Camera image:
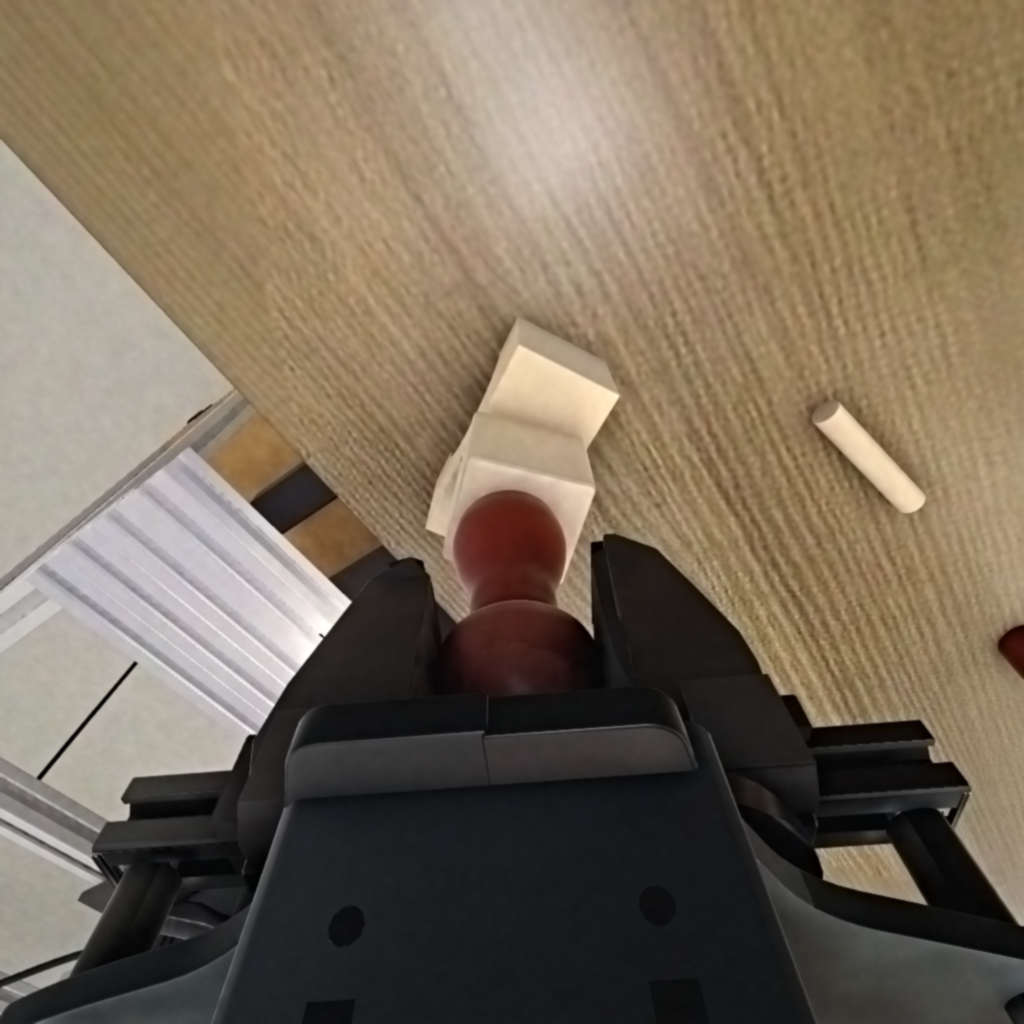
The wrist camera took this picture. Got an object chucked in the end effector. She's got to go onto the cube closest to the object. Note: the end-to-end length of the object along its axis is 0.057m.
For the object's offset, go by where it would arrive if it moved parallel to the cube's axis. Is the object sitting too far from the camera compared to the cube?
Yes
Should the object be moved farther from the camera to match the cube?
No
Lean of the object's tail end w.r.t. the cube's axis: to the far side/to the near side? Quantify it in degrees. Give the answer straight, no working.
3° to the near side
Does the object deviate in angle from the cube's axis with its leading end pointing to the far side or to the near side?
Far side
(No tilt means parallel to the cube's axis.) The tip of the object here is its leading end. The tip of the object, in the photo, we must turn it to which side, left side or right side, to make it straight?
right
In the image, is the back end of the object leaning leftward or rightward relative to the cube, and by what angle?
Rightward, 3°
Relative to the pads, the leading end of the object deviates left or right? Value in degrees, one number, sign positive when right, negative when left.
-2
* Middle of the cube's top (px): (517, 526)
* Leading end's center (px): (508, 535)
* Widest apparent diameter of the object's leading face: 104 px
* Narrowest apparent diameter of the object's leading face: 90 px
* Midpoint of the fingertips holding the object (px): (515, 600)
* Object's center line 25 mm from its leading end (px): (513, 599)
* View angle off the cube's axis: 32°
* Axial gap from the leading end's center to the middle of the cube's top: 2.3 mm
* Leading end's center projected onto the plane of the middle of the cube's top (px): (508, 529)
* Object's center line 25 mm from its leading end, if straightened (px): (506, 604)
